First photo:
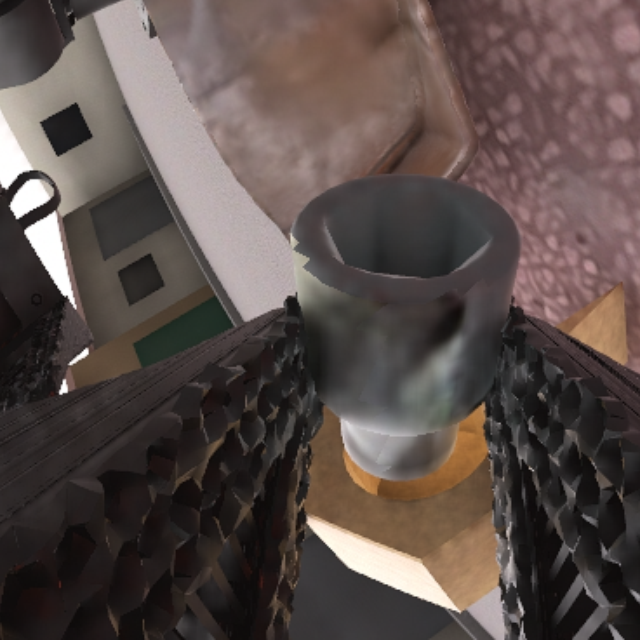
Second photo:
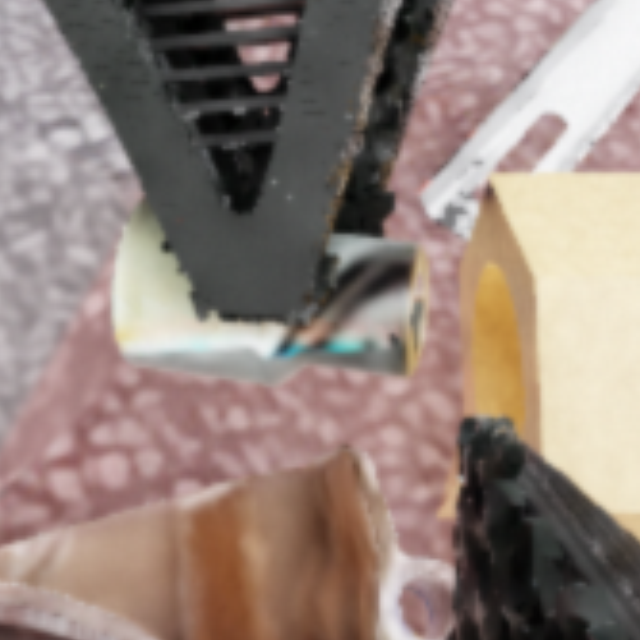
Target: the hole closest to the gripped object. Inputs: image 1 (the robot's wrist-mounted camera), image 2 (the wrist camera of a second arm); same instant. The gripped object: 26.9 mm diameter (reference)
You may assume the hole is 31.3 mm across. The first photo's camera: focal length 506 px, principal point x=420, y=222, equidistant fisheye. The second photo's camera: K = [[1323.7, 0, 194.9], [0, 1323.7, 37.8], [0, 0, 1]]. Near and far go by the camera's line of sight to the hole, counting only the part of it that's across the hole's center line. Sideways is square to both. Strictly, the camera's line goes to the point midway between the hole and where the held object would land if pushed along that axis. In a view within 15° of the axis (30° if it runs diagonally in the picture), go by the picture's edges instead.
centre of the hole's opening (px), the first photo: x=417, y=433
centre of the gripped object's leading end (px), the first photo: x=399, y=434
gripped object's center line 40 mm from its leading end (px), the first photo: x=405, y=242
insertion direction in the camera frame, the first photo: [0.28, 0.86, 0.43]
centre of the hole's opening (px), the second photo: x=496, y=373
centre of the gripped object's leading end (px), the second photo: x=417, y=310
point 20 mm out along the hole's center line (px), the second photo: x=357, y=374
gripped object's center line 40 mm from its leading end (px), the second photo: x=160, y=278
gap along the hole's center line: 11 mm
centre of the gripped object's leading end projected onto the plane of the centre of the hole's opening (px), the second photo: x=493, y=309
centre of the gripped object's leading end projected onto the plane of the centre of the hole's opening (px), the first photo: x=418, y=469

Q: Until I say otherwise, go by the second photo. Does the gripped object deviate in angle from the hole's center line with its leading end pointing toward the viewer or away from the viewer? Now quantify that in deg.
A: toward, 19°

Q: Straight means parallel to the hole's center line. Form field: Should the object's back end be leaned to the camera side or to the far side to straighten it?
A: The back end should be leaned 19° to the camera side.

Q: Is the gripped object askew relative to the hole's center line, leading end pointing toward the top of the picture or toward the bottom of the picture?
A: down

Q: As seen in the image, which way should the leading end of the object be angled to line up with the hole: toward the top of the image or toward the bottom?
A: top

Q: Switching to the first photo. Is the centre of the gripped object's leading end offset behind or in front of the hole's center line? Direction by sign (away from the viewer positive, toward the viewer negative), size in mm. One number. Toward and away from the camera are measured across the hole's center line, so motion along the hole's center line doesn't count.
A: -8

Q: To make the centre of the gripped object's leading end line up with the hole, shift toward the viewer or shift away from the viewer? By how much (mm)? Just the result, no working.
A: away, 8 mm
